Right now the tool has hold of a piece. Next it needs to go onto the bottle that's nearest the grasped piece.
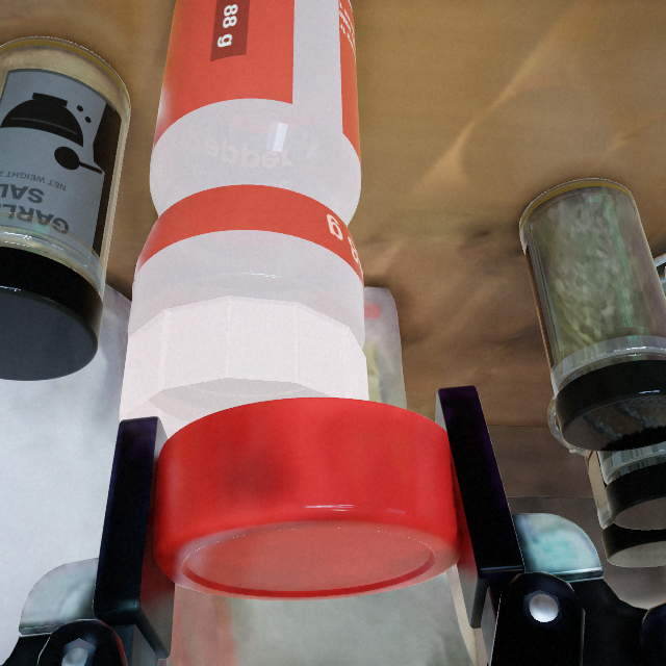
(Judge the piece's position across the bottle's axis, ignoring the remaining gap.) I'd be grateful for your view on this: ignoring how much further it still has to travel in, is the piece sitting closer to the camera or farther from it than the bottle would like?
closer
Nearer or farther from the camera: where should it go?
farther
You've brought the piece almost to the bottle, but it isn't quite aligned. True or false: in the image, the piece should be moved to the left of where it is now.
True
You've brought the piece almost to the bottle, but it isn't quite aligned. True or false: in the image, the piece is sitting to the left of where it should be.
False
